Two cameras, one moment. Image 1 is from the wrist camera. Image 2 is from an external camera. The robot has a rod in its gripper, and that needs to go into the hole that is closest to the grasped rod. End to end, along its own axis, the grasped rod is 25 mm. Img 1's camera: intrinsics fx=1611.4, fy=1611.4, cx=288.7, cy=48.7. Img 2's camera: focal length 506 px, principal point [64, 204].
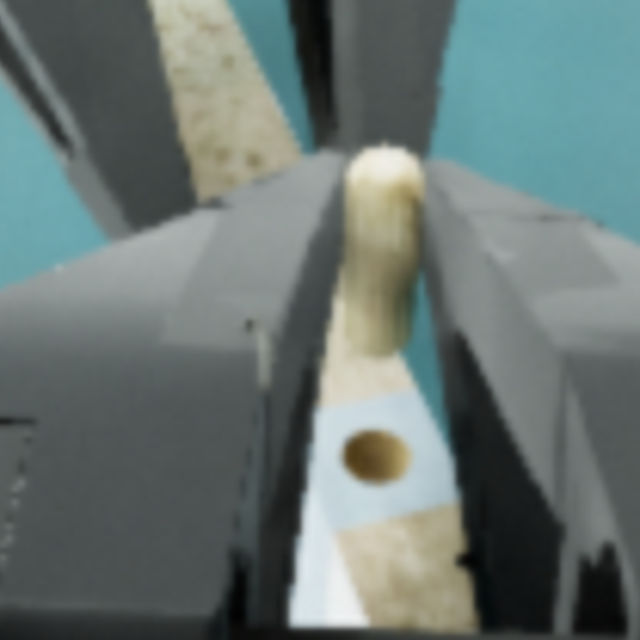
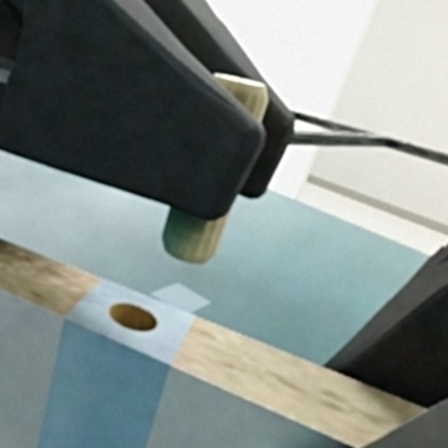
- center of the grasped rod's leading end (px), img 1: [376, 338]
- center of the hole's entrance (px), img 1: [376, 456]
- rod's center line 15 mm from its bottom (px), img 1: [382, 238]
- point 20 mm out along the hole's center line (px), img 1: [382, 329]
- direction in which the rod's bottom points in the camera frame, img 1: [-0.01, 0.81, 0.59]
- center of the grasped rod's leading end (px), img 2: [185, 253]
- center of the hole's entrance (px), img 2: [133, 316]
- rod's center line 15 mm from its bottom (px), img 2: [216, 153]
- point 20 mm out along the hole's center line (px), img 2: [168, 200]
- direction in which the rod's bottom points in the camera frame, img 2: [-0.20, 0.92, 0.33]
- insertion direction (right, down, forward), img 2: [-0.21, 0.92, 0.34]
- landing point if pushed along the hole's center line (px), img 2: [159, 333]
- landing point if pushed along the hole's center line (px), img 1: [372, 423]
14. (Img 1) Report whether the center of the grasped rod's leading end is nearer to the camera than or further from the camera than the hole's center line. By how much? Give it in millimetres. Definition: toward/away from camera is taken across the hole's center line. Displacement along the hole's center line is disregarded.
further, 4.8 mm
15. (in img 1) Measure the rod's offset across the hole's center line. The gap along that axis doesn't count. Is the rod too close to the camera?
No.
